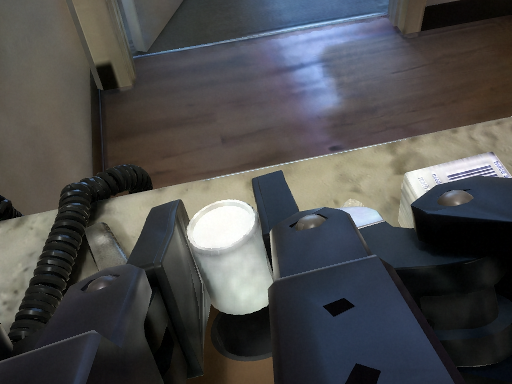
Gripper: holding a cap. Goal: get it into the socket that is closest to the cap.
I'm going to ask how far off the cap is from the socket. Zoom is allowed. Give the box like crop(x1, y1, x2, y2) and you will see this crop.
crop(160, 164, 380, 384)
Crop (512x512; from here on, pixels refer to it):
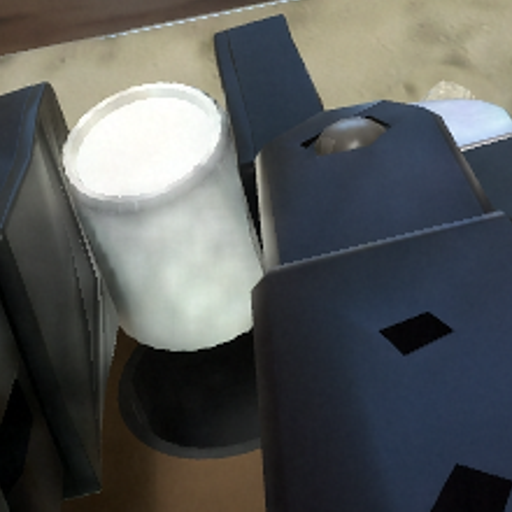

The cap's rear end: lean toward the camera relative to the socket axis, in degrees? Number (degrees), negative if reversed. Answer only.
12

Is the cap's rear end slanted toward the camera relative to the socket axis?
yes

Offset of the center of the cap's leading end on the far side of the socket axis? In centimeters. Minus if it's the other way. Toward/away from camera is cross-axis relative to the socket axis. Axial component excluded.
0.47

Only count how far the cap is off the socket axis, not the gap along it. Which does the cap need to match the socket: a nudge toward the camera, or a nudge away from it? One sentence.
It needs a nudge toward the camera.

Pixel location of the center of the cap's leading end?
(199, 276)

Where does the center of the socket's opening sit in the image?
(230, 367)

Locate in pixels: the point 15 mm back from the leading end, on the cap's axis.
(157, 173)

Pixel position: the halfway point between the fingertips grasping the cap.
(164, 153)

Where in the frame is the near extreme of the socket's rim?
(257, 440)

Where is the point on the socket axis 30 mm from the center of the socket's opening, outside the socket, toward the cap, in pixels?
(136, 114)

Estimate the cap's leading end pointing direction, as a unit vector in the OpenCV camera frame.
[0.24, 0.72, 0.65]

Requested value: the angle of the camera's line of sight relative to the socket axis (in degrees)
48°

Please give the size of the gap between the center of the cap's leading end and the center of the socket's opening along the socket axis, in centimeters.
0.79 cm

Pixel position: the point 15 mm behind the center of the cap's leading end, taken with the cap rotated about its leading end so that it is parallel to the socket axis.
(153, 152)

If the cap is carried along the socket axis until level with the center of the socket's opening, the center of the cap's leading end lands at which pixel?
(220, 335)
